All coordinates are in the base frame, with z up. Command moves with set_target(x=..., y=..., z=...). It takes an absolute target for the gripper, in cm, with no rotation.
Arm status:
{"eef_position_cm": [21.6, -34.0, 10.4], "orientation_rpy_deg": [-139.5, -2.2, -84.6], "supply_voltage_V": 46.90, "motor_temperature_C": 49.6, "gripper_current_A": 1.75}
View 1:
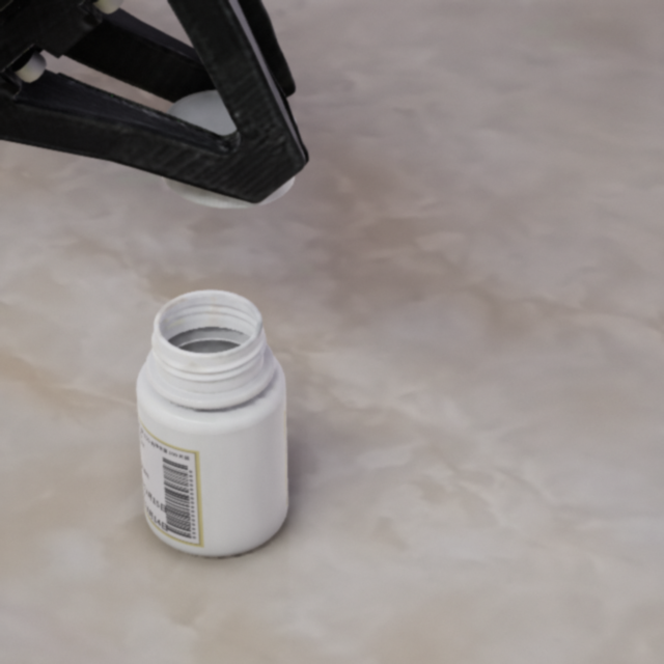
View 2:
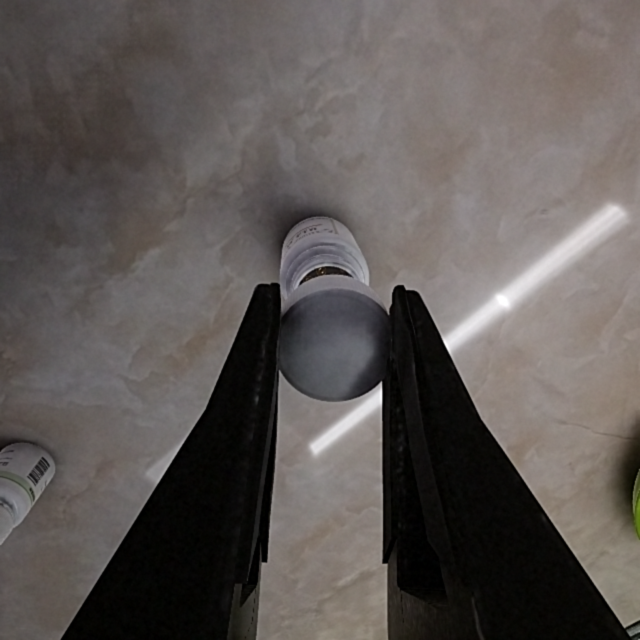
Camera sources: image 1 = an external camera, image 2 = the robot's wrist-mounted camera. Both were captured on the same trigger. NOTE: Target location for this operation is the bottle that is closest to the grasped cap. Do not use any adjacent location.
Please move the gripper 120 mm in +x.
set_target(x=33.6, y=-34.0, z=10.4)
